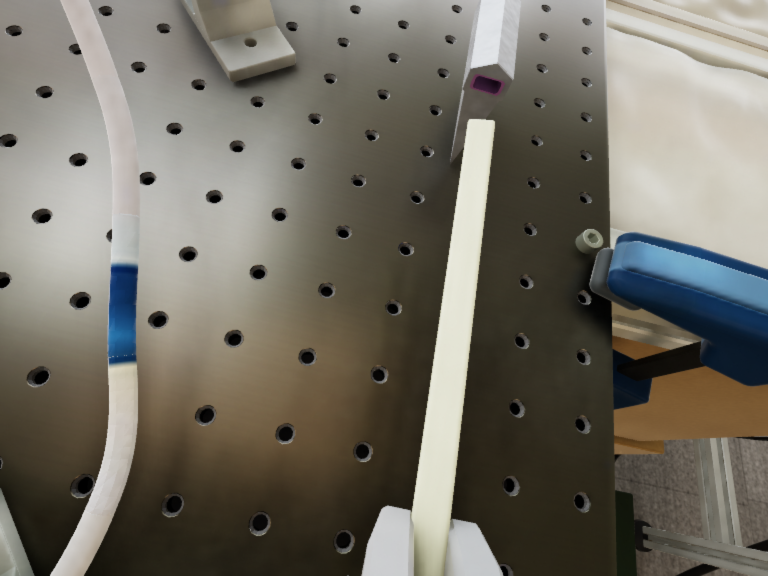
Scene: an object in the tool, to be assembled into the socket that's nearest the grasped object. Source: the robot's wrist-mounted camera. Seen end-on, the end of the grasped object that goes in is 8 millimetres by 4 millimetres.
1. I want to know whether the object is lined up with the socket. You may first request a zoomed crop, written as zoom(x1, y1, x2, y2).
zoom(370, 0, 590, 220)
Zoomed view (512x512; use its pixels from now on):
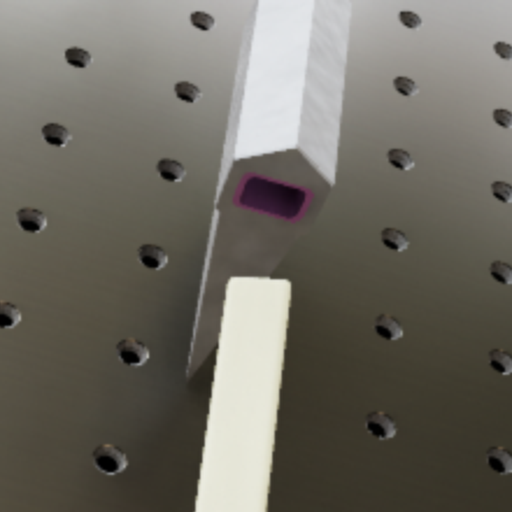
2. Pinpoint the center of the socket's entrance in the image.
(272, 197)
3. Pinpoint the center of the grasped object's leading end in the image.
(259, 286)
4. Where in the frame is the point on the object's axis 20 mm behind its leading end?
(243, 412)
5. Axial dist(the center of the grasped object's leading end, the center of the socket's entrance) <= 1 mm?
No
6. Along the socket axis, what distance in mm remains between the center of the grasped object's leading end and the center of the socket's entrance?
27.0 mm
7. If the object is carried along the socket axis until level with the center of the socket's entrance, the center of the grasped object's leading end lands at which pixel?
(277, 145)
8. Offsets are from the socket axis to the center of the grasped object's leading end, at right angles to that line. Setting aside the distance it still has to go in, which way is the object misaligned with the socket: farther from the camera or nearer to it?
Nearer
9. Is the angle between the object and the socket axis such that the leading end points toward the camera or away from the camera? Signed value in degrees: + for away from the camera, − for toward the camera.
-2.8
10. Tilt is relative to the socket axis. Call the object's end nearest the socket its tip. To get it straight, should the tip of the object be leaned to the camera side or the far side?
Lean it 2.8° to the far side.
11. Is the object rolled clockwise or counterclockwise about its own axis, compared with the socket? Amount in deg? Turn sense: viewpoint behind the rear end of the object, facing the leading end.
Counterclockwise, 15.3°
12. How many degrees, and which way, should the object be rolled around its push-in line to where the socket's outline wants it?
15.3° clockwise.
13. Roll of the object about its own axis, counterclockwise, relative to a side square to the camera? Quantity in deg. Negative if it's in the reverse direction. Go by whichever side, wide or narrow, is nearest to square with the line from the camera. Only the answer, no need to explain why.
-0.4
